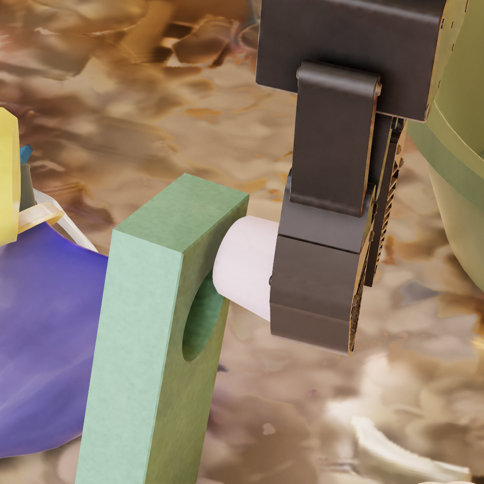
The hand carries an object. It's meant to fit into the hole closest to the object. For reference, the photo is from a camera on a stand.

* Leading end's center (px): (231, 253)
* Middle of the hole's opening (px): (204, 313)
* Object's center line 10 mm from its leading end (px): (255, 262)
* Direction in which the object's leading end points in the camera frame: [-0.87, -0.34, 0.34]
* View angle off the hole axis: 73 degrees
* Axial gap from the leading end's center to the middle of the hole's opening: 5.4 mm
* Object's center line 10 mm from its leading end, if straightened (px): (256, 261)
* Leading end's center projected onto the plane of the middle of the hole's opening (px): (217, 248)
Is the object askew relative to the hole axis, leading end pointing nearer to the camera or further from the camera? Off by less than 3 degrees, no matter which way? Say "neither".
Further
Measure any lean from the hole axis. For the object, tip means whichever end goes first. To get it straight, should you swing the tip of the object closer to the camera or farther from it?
closer
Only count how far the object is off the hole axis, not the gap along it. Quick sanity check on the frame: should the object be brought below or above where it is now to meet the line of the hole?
Below
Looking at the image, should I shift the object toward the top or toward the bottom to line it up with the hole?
Shift it toward the bottom of the image.
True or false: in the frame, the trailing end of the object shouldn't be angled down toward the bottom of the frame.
True
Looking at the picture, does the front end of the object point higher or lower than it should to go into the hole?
higher
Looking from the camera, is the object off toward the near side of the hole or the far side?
Near side
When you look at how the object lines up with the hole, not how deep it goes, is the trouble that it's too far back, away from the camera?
No
